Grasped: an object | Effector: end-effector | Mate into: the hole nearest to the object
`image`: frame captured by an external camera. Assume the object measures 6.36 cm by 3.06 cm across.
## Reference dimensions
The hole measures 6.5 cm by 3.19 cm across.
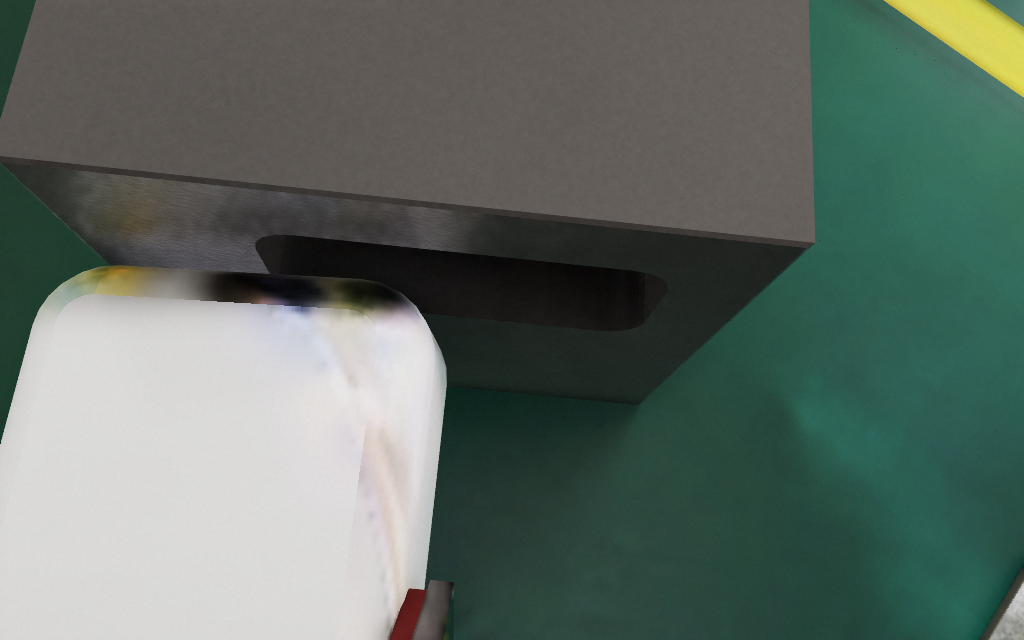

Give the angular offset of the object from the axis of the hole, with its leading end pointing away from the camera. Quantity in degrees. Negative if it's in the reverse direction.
0

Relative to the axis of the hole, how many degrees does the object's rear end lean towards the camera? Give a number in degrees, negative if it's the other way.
0

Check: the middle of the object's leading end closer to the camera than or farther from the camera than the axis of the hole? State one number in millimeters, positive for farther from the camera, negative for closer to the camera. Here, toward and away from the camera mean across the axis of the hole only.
10

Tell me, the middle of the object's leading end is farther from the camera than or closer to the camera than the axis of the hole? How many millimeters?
farther, 10 mm
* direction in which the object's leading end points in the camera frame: [0.08, -0.95, 0.30]
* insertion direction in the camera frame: [0.08, -0.95, 0.30]

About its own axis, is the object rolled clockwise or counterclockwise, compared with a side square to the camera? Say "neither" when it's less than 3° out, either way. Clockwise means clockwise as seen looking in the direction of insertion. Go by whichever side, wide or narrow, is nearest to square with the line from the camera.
counterclockwise
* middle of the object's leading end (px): (262, 292)
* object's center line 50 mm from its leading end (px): (205, 601)
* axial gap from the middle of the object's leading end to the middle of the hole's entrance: 3 mm
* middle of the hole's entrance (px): (462, 288)

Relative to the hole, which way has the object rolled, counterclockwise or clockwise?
counterclockwise

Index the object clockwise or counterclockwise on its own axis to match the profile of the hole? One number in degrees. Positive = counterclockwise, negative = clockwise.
-8

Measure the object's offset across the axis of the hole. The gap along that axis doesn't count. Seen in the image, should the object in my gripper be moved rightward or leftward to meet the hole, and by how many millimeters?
Rightward, 33 mm

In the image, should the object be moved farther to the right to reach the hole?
Yes
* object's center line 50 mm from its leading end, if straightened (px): (206, 601)
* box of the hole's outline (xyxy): [244, 230, 679, 334]
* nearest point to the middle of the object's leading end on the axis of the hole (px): (461, 303)
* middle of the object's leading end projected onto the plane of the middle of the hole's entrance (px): (265, 278)
